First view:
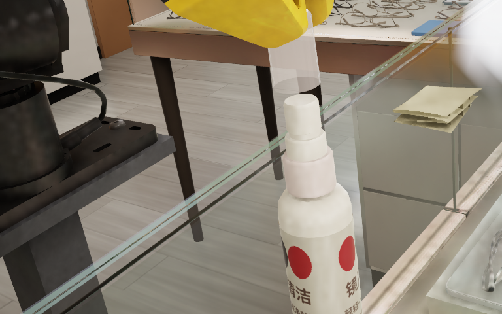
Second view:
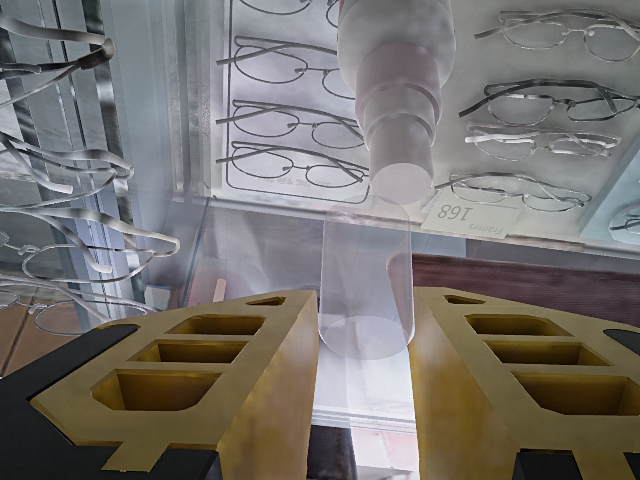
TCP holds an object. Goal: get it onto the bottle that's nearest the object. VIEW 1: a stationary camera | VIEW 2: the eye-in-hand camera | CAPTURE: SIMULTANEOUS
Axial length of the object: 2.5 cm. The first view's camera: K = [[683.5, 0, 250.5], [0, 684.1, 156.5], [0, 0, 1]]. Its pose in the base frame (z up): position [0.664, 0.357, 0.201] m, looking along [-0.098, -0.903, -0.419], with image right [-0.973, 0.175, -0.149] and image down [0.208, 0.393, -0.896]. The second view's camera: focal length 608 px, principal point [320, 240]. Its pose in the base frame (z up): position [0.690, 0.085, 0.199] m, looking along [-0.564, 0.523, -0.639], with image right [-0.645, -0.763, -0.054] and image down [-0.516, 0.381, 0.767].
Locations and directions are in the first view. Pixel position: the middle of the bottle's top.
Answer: [300, 99]
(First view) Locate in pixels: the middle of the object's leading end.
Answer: [296, 84]
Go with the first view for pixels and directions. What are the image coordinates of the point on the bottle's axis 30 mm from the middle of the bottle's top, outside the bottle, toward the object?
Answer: [289, 17]
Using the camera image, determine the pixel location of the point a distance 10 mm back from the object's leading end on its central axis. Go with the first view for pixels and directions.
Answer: [293, 57]
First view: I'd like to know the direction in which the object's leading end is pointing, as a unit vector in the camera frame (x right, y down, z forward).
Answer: [0.16, 0.90, 0.41]
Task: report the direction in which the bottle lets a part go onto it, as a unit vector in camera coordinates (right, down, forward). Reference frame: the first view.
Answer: [0.15, 0.90, 0.42]
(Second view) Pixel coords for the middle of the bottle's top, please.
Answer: [401, 184]
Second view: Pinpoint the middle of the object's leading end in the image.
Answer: [366, 225]
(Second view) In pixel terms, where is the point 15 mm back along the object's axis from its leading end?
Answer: [366, 289]
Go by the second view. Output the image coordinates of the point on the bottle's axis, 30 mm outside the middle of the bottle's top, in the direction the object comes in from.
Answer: [407, 314]
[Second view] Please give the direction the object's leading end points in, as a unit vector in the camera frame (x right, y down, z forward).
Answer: [0.05, -0.76, 0.65]
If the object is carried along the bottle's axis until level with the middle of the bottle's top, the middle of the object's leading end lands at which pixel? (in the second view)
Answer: [367, 194]
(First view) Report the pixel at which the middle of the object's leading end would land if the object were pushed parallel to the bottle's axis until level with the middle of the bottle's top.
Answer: [299, 107]
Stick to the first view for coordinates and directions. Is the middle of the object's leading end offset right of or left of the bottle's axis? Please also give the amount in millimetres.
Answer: 0.6 mm left
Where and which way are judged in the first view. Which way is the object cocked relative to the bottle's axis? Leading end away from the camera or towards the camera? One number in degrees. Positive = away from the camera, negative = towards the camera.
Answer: 0
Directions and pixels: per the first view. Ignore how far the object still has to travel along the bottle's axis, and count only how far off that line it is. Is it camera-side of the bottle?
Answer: Yes.
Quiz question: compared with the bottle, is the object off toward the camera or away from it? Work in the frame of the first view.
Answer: Toward it
